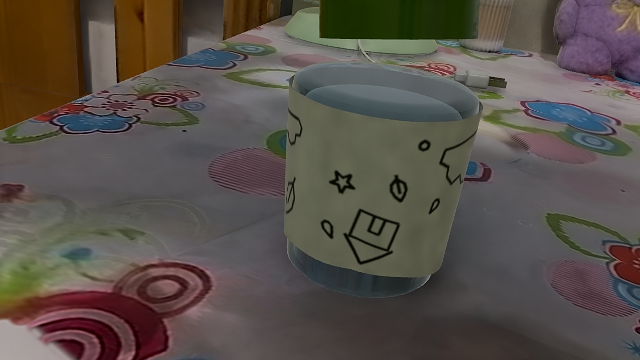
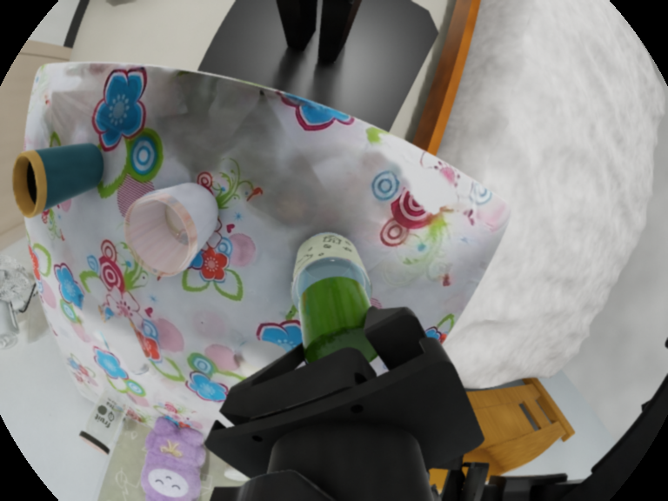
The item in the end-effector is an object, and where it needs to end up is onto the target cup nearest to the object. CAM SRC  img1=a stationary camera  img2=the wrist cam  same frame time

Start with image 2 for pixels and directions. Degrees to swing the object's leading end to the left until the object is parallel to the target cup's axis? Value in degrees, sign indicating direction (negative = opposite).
-4
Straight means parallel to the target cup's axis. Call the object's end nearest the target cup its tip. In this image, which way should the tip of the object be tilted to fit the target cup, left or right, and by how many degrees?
Right, 4 degrees
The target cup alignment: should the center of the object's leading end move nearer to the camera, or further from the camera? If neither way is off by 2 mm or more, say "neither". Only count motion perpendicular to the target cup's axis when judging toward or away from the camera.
Further
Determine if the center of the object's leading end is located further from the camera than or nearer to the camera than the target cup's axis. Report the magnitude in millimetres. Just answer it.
3.7 mm nearer
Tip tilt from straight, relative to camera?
10° toward the camera.
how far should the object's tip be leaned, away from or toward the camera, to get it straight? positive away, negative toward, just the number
+10°
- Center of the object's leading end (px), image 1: x=397, y=37
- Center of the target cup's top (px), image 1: x=386, y=81
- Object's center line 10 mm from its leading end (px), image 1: x=398, y=6
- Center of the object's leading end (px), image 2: x=333, y=303
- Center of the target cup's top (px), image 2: x=332, y=296
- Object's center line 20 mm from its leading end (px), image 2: x=338, y=323
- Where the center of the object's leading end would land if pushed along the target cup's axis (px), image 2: x=331, y=292
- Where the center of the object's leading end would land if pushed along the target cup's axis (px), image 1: x=389, y=84
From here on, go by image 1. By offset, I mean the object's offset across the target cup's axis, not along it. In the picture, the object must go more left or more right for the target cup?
More left
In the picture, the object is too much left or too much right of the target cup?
Too much right
